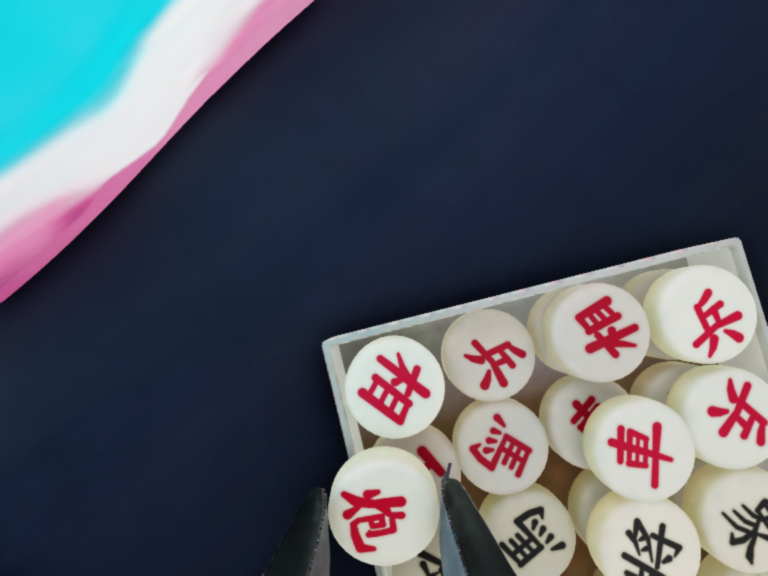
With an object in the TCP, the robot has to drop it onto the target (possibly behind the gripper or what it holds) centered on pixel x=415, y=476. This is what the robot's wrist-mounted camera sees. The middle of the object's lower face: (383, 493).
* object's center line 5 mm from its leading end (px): (383, 505)
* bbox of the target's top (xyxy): [368, 429, 461, 524]
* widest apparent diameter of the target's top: 95 px
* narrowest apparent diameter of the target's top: 92 px
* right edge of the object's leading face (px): (435, 488)
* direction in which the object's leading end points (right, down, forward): [0.00, -0.09, 1.00]
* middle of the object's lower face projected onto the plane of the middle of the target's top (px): (383, 477)
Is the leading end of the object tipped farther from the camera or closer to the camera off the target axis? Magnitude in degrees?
closer, 9 degrees
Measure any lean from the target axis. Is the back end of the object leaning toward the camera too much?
No
